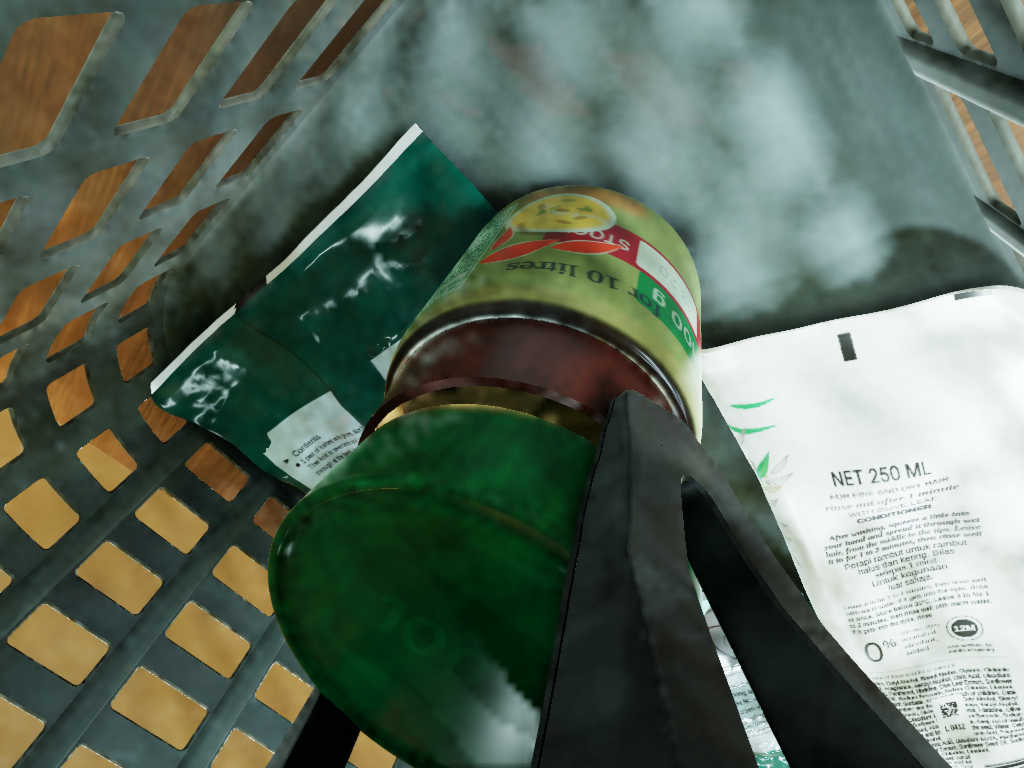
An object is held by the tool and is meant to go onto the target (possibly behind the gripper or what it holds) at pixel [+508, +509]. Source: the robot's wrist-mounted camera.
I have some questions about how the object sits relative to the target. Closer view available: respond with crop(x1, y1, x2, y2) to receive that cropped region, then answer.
crop(260, 90, 800, 630)
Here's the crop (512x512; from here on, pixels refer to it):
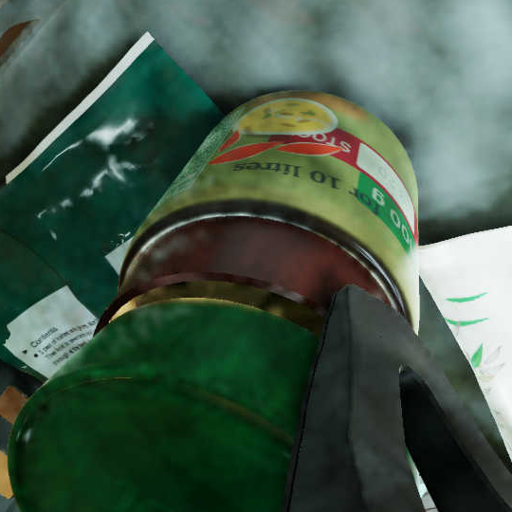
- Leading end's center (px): [231, 456]
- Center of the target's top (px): [235, 397]
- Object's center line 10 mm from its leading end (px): [210, 497]
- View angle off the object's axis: 49°
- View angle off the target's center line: 51°
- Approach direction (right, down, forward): [0.24, -0.59, 0.77]
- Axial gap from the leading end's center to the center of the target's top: 9.1 mm
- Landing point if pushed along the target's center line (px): [243, 417]
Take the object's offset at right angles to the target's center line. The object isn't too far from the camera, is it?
Yes, it is.
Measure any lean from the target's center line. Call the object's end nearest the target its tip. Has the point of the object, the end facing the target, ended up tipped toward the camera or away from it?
Away from it
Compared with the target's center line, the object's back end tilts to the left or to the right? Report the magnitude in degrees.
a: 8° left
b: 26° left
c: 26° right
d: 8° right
a
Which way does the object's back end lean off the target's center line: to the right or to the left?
Left
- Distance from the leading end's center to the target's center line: 5.6 mm
